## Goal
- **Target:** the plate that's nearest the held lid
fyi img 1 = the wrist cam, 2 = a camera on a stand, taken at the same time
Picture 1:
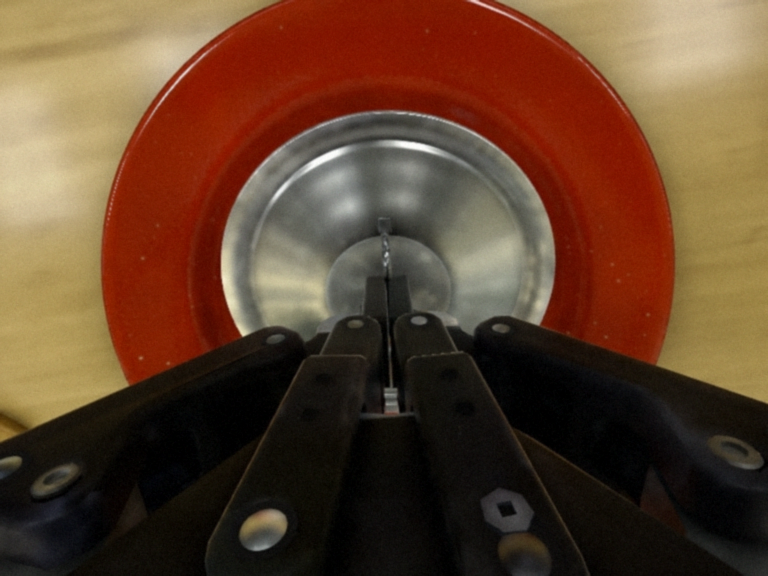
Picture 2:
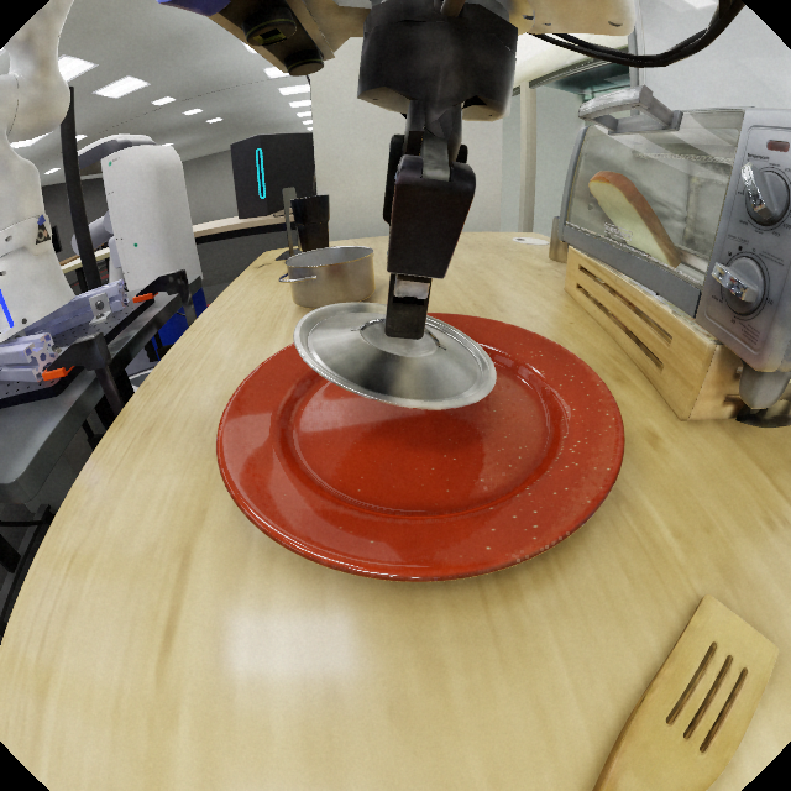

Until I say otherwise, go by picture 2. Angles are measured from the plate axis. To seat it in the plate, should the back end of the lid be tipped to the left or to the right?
left
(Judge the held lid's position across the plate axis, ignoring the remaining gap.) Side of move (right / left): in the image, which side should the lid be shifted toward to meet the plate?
Right
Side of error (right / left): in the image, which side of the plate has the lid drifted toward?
Left
